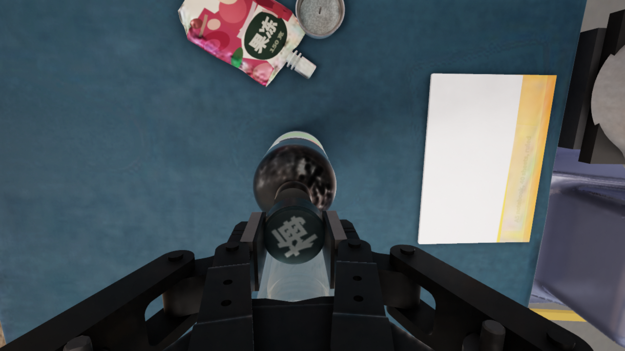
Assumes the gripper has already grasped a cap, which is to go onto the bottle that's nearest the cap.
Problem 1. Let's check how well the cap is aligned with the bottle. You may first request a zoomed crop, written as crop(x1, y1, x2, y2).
crop(260, 170, 380, 290)
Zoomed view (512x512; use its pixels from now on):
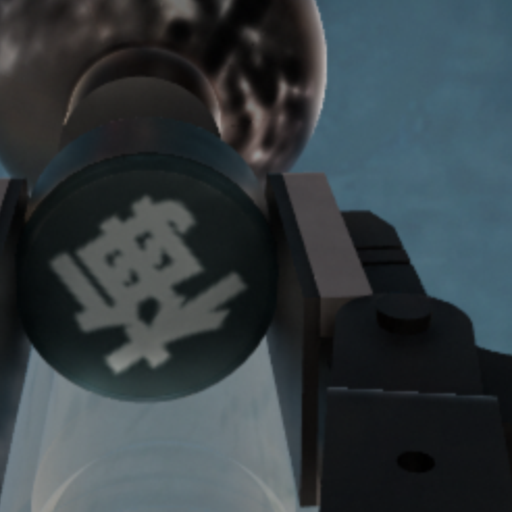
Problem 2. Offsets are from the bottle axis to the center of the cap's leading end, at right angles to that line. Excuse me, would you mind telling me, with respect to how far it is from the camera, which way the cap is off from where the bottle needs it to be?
Too near the camera
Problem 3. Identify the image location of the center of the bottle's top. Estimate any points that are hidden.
[141, 156]
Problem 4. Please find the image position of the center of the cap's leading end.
[147, 233]
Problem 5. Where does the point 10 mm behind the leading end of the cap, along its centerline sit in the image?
[147, 267]
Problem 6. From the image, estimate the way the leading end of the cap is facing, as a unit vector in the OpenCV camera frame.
[-0.05, -0.23, 0.97]
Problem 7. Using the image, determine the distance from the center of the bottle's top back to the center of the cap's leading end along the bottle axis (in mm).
33.2
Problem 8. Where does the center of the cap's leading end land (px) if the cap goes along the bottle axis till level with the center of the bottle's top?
[152, 146]
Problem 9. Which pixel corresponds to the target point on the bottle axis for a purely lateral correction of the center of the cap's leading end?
[134, 245]
